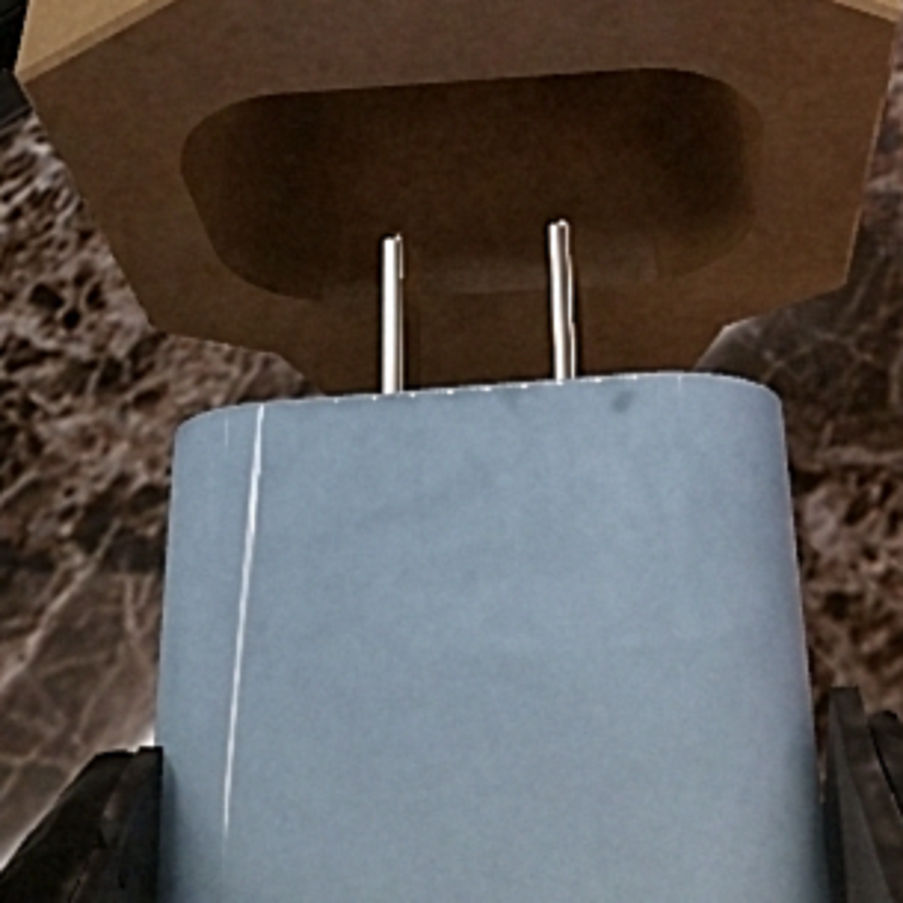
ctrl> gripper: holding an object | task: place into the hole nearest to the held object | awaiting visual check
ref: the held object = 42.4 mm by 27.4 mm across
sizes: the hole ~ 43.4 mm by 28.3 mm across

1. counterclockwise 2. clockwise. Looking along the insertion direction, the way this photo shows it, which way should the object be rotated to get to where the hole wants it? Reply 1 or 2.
2
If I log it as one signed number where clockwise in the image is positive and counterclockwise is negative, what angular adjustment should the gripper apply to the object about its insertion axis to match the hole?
7°
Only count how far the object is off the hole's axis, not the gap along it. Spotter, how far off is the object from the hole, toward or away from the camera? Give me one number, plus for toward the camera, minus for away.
-2 mm
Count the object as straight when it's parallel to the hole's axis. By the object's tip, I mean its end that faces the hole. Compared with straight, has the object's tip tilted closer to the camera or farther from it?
Closer to the camera.
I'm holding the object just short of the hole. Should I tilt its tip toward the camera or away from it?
Away from the camera.
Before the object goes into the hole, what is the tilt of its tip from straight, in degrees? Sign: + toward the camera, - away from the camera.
+11°
